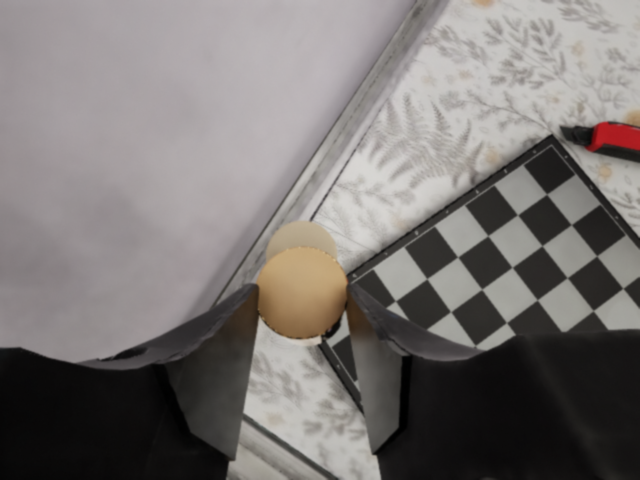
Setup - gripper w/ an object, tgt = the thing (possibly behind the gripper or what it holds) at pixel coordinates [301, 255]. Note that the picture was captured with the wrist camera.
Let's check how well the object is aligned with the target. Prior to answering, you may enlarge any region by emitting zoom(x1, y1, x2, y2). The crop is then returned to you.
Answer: zoom(150, 170, 430, 450)
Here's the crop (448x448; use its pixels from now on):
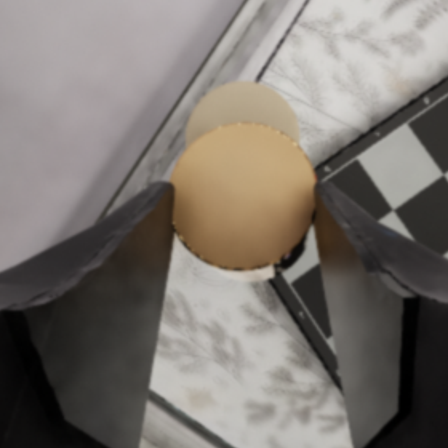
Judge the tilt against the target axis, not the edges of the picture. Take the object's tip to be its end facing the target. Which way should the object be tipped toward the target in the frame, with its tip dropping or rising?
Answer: rising
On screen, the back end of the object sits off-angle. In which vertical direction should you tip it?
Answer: Down
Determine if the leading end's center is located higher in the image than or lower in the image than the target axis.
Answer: lower
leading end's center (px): [251, 217]
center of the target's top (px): [242, 136]
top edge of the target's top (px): [242, 79]
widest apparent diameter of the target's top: 116 px
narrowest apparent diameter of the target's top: 113 px
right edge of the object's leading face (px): [313, 216]
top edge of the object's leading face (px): [253, 158]
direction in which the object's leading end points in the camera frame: [0.04, 0.39, 0.92]
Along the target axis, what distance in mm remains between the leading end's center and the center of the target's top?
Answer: Hard to tell when looking along the axis: probably 0 to 15 mm. A side view would help.
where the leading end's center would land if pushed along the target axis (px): [252, 215]
